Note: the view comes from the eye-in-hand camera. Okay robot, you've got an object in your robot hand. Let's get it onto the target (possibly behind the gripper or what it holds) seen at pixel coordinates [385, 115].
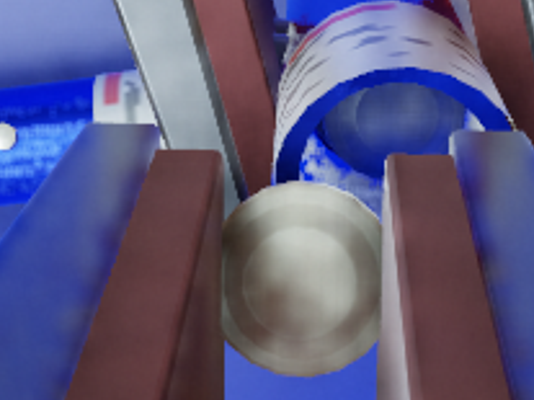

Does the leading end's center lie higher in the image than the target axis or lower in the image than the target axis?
Lower
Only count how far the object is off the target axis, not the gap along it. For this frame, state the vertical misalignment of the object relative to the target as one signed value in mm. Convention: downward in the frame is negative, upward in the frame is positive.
-2 mm
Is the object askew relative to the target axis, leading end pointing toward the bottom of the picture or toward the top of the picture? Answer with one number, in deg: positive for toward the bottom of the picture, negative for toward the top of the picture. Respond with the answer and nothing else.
14
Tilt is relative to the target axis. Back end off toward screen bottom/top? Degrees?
Toward screen top, 14°
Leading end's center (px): (302, 274)
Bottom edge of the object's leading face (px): (302, 368)
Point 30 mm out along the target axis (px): (403, 286)
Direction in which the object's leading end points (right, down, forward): [0.02, -0.11, 0.99]
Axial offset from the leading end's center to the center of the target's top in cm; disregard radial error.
Hard to tell when looking along the axis: about 1.8 to 2.9 cm. A look from the side would settle it.
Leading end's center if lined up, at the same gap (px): (397, 233)
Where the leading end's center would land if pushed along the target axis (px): (312, 148)
